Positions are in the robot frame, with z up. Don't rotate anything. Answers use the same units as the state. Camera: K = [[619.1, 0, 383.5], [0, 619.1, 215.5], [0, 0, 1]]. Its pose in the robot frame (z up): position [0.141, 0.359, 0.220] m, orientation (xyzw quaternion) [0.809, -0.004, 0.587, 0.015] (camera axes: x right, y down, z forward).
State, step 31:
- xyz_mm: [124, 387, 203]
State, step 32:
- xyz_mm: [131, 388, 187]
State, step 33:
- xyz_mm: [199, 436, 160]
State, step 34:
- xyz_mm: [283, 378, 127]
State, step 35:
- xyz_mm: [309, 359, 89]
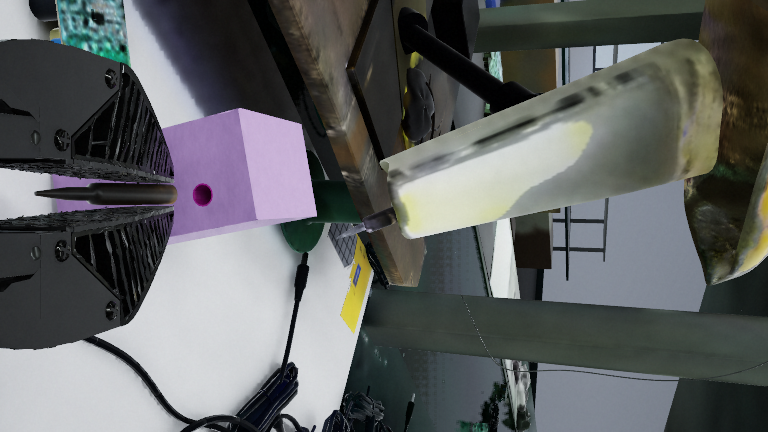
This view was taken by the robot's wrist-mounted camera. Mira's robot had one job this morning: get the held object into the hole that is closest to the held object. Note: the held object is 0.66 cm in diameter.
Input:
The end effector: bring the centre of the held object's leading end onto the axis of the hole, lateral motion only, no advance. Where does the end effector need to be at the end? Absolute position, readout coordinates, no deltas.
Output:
[309, 359, 87]
